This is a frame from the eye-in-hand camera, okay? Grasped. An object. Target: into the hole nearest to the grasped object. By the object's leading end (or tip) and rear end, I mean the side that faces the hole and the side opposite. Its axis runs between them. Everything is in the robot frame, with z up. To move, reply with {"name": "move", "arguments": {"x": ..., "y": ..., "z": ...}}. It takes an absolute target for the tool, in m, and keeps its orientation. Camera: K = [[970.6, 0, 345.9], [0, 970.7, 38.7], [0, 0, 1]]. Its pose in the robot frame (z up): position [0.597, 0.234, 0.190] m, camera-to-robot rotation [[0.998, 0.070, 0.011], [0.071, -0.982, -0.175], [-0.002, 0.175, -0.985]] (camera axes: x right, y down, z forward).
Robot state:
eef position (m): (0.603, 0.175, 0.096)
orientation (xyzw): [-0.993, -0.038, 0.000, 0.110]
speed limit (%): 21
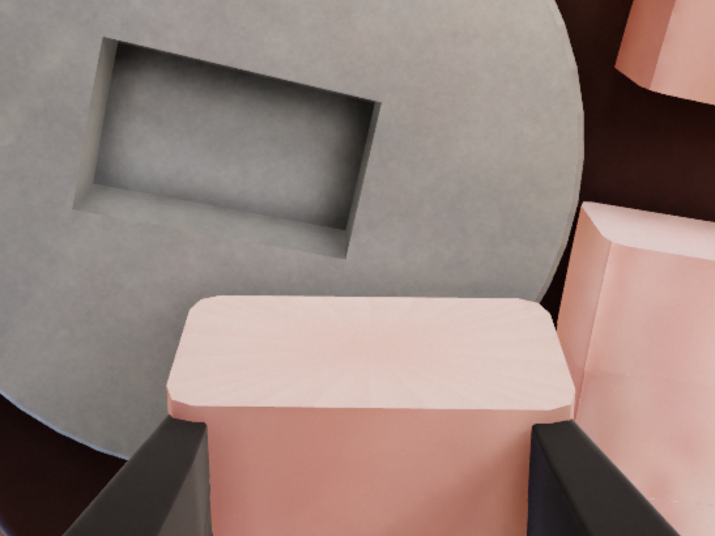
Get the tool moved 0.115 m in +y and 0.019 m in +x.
{"name": "move", "arguments": {"x": 0.622, "y": 0.290, "z": 0.096}}
